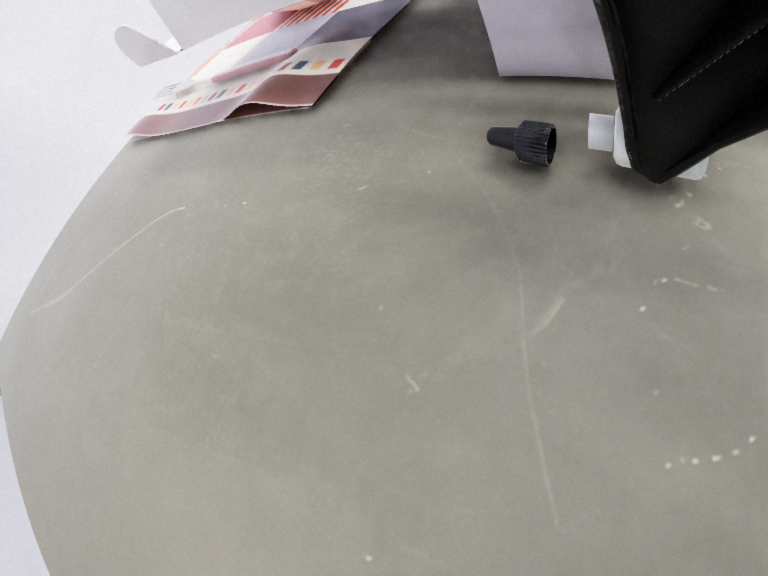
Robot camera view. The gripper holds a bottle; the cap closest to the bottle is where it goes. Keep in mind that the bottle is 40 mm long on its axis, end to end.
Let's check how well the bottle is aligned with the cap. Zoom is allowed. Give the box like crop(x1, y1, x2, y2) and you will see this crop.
crop(500, 50, 650, 200)
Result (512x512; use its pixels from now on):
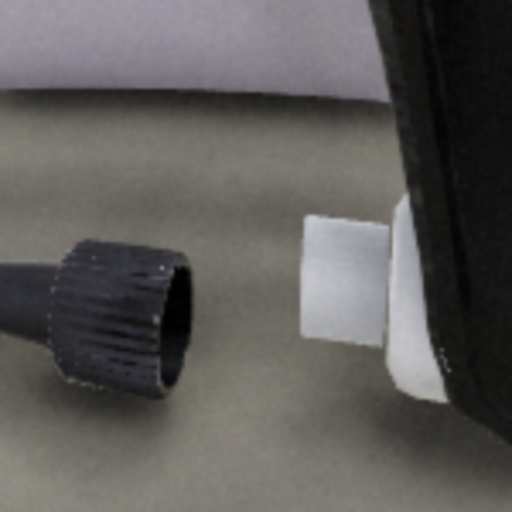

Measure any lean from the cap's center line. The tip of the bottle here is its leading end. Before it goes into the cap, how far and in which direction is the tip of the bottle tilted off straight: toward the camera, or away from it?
6° toward the camera

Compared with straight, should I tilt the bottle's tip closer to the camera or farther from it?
Farther from the camera.

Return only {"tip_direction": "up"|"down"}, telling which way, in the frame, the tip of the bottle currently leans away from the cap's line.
{"tip_direction": "down"}

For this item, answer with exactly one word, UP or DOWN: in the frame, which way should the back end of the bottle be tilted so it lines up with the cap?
DOWN
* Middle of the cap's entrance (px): (176, 326)
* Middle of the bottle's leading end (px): (303, 275)
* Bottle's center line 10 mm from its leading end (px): (403, 288)
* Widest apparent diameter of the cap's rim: 124 px
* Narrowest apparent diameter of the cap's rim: 30 px
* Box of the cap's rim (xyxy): [158, 265, 192, 388]
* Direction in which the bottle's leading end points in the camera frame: [-0.85, -0.19, 0.49]
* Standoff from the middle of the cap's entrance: 12.5 mm
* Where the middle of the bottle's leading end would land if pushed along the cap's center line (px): (182, 253)
